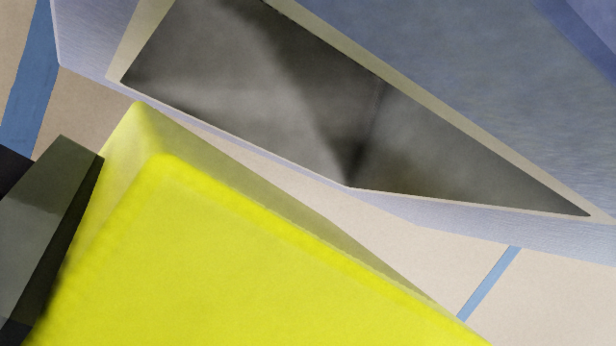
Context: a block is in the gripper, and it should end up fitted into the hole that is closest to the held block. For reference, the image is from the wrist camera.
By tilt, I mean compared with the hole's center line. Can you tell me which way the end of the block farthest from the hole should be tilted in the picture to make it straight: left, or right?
Right

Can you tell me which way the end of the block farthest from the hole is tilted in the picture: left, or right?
Left

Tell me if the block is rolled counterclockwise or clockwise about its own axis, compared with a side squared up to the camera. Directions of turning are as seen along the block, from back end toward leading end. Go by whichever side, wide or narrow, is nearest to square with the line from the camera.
Clockwise

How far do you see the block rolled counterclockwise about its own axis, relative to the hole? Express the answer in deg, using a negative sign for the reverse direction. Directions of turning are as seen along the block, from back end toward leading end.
0

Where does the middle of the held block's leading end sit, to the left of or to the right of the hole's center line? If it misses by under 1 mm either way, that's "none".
none

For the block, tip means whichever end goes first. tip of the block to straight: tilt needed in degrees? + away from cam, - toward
+7°

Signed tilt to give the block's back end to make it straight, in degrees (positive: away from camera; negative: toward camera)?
-7°
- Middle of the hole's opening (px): (315, 138)
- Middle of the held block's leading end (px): (289, 203)
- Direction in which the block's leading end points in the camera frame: [0.56, -0.83, 0.03]
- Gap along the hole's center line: 10.8 mm
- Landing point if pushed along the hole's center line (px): (313, 138)
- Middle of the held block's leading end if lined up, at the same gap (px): (292, 203)
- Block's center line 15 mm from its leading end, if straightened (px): (254, 298)
